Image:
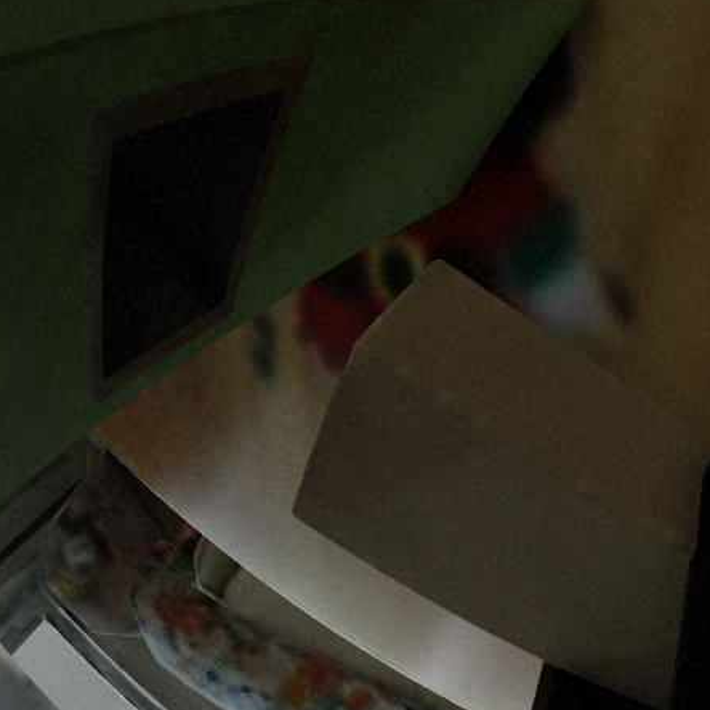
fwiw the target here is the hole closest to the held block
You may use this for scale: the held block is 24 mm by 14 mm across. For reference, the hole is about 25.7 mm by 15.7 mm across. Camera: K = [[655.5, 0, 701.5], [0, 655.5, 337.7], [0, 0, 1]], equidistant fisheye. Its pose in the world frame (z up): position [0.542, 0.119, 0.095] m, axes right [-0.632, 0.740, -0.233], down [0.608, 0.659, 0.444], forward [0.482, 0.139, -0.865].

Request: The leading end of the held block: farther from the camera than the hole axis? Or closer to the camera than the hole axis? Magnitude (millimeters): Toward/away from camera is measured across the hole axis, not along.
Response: 7.5 mm farther

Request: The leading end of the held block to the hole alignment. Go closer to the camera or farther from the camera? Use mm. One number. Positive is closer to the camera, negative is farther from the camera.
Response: +7.5

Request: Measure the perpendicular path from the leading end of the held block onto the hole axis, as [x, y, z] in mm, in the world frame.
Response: [-4.8, 0.0, 6.2]

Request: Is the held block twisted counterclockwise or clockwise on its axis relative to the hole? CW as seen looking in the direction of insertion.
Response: Clockwise

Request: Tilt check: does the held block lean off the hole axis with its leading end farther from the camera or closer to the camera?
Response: Closer

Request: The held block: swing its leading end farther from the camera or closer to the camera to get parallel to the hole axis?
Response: Farther

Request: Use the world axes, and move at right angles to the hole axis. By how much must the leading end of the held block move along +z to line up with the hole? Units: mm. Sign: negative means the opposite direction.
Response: +6.2

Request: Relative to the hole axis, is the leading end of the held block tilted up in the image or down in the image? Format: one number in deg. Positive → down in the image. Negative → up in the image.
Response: +9

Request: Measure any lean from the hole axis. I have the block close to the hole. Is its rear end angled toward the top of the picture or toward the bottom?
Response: Top

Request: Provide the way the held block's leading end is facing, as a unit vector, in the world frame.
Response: [0.04, -0.99, 0.16]

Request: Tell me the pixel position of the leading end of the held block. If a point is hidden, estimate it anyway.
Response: (353,391)

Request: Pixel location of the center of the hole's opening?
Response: (178,241)

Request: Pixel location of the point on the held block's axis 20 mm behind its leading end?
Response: (547,515)

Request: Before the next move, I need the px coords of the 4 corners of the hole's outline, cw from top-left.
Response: (113,141), (287,88), (223,303), (103,381)

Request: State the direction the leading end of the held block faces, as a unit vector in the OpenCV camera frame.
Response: [-0.79, -0.55, -0.26]

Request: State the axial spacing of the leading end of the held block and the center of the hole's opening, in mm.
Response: 18.1

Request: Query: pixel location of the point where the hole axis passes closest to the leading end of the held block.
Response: (321,397)

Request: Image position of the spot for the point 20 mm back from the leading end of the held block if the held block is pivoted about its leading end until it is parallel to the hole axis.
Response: (530,545)

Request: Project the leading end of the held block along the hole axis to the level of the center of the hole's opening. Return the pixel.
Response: (223,255)
